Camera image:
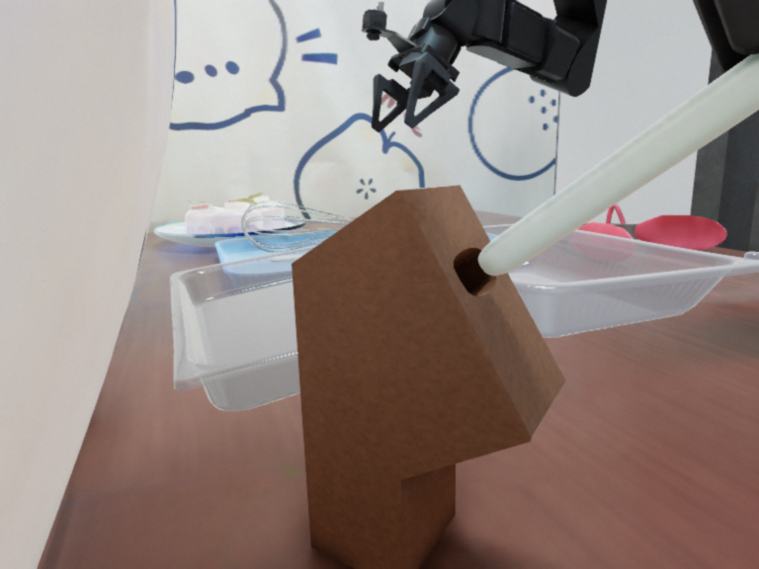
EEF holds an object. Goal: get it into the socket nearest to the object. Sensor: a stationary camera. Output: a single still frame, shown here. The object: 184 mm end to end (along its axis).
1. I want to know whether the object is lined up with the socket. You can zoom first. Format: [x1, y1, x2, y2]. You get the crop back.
[380, 40, 740, 400]
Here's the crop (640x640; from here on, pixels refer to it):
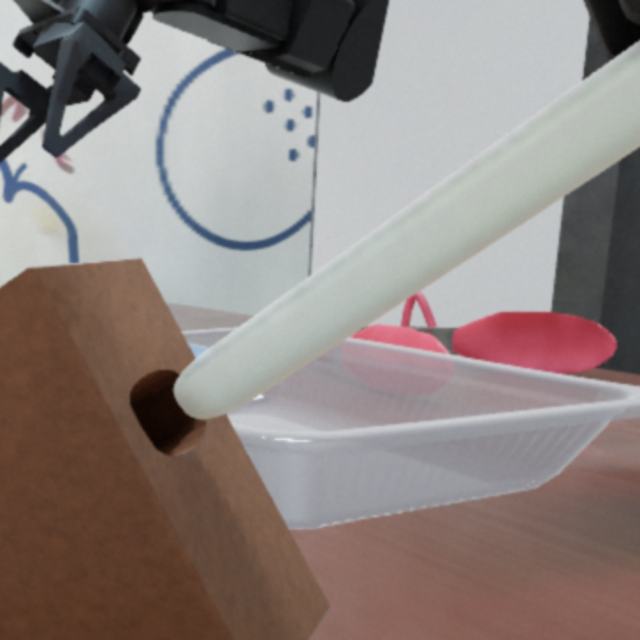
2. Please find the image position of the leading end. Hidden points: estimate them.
(186,404)
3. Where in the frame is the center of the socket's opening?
(170,411)
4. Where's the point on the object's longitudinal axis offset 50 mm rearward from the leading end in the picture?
(577,132)
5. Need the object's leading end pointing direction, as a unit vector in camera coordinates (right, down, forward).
[-0.64, 0.51, 0.57]
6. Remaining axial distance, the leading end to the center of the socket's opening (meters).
0.003 m
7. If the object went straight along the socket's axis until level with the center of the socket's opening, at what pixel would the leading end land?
(166,415)
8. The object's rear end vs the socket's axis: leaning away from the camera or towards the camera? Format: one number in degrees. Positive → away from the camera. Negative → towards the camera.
-3
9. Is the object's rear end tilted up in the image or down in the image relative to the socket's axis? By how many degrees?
up, 7°
